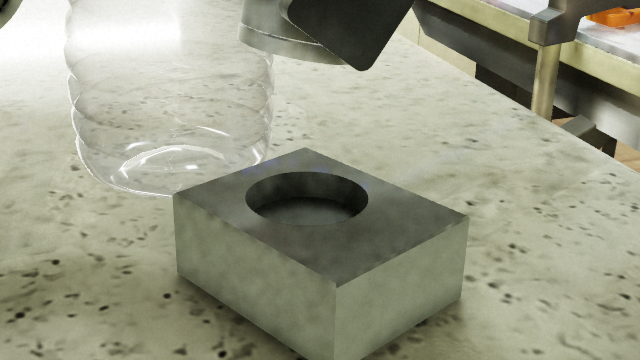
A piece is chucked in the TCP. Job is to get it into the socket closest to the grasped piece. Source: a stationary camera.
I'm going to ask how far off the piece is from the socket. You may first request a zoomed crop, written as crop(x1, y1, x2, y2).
crop(140, 0, 440, 300)
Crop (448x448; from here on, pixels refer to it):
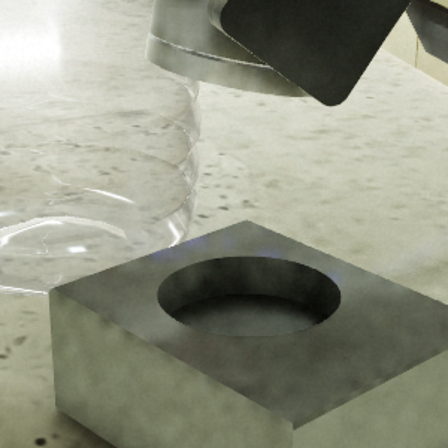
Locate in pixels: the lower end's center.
(241, 75)
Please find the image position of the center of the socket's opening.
(249, 293)
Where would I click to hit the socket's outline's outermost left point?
(157, 292)
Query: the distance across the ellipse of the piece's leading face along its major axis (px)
195
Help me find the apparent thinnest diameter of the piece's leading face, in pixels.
35
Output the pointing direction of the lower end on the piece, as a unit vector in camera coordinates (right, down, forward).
[-0.20, 0.92, 0.33]
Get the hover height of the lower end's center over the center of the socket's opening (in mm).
35.8
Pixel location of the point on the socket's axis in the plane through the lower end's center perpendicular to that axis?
(253, 73)
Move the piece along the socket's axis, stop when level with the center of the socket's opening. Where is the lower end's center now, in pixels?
(238, 296)
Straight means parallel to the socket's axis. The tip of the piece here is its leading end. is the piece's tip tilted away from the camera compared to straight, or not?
no
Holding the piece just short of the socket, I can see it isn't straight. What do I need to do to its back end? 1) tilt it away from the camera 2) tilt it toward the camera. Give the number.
2
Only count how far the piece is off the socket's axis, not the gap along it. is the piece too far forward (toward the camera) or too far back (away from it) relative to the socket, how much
too far forward, 1.2 mm
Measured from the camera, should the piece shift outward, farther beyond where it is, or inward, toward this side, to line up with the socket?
Outward
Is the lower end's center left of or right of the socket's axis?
Left
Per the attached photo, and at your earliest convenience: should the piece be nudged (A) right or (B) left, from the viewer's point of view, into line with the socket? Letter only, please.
A
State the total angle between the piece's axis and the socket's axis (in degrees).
12
